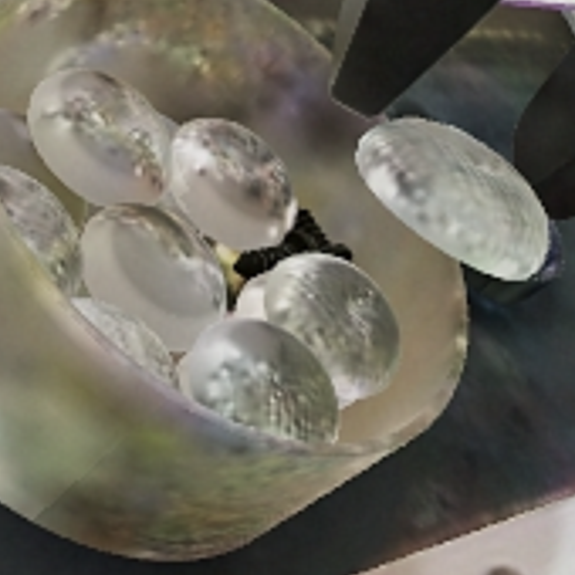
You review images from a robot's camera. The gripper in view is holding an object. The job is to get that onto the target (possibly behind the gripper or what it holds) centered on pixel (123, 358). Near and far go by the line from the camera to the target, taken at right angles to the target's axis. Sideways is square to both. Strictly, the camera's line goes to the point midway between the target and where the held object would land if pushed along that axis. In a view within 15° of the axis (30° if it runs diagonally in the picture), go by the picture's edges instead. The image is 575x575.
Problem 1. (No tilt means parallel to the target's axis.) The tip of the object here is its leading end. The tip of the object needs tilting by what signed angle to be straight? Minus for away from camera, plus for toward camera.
-12°
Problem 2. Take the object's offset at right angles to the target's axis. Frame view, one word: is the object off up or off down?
down
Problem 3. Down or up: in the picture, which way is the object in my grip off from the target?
down
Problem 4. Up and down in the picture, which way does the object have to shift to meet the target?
Up
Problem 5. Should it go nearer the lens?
Yes
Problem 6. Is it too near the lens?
No
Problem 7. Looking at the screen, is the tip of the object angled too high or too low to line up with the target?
Too low
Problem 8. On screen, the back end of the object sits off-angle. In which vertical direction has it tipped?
Up
